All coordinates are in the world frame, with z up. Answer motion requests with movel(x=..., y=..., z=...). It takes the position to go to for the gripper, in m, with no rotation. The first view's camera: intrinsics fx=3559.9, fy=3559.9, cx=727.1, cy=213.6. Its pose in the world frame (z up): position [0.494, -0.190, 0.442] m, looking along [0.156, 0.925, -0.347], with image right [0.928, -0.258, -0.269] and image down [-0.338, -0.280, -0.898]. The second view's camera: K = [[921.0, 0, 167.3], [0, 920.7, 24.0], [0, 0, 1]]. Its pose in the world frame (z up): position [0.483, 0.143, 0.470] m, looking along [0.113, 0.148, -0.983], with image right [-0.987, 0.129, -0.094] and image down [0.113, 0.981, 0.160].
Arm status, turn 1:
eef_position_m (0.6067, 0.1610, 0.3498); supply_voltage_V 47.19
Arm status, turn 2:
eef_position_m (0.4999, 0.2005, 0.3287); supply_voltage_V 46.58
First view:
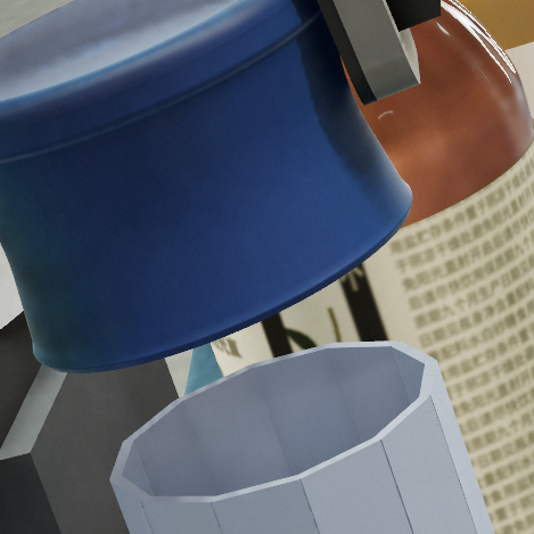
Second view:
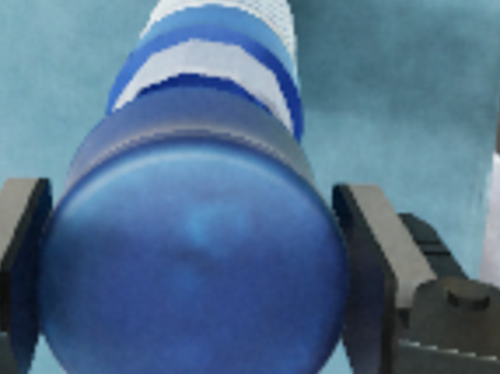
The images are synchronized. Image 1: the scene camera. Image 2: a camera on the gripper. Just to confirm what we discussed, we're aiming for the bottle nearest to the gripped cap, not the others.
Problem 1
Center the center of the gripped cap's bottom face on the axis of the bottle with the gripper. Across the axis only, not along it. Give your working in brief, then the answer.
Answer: Now at (0.4999, 0.2005, 0.3287)
Move by (-0.0003, -0.0034, 0.0000)
x: 0.4999 - 0.0003 = 0.4996
y: 0.2005 - 0.0034 = 0.1971
z: 0.3287 + 0.0000 = 0.3287
Final answer: movel(x=0.4996, y=0.1971, z=0.3287)
